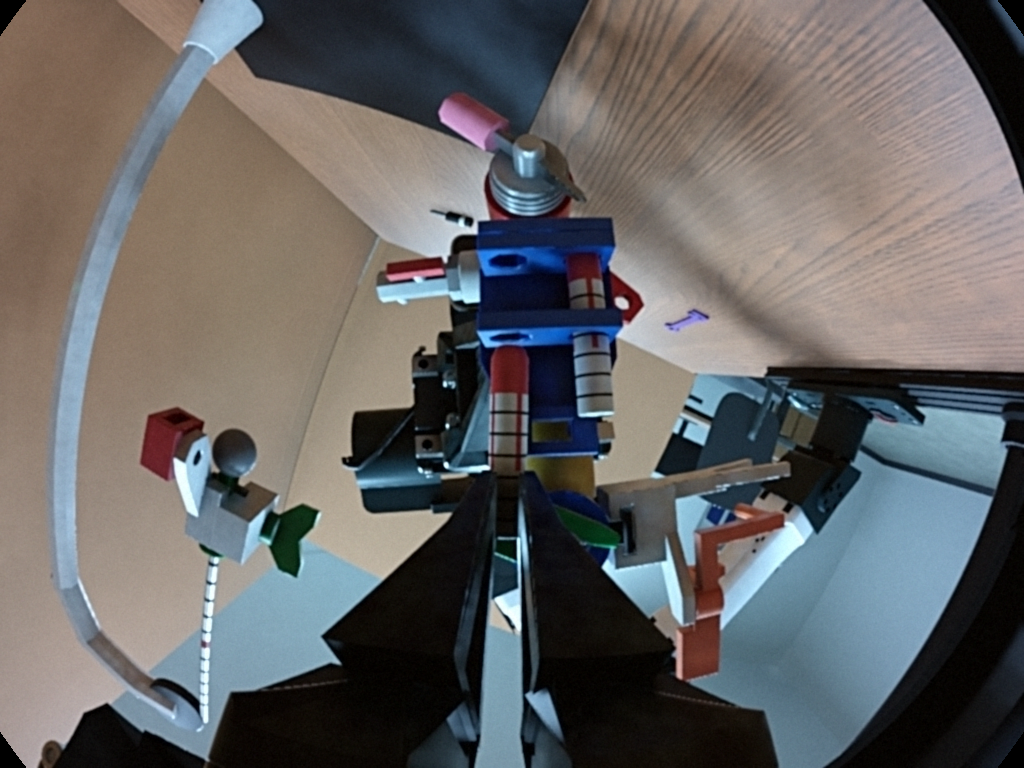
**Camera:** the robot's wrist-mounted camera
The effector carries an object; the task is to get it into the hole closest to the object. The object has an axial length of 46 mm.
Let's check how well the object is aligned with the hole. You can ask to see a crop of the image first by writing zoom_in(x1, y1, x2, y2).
zoom_in(440, 310, 630, 500)
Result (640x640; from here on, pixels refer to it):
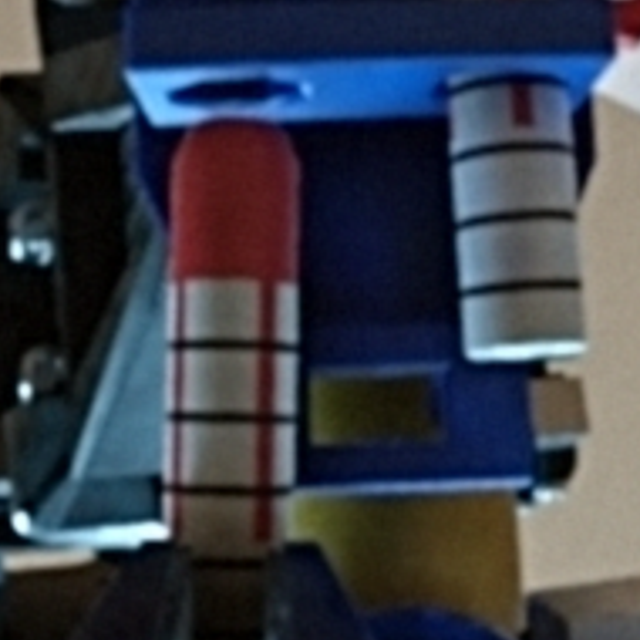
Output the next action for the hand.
Swing the object's rear end 4° right, pivoting on its leading end. Shift the object 0.30 cm away from the camera. Then slide it straight in.
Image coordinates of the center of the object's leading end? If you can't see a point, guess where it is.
[236, 123]
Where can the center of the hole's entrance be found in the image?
[238, 94]
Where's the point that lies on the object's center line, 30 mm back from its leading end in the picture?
[227, 539]
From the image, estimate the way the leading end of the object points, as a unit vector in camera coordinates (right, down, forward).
[0.02, -0.99, 0.13]
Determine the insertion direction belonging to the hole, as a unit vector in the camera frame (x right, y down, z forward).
[-0.04, -0.99, 0.12]
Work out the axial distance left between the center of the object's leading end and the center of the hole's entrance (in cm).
0.29 cm
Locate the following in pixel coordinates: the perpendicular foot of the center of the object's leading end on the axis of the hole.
[239, 131]
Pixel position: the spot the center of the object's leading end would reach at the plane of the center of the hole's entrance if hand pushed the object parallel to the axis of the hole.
[235, 84]
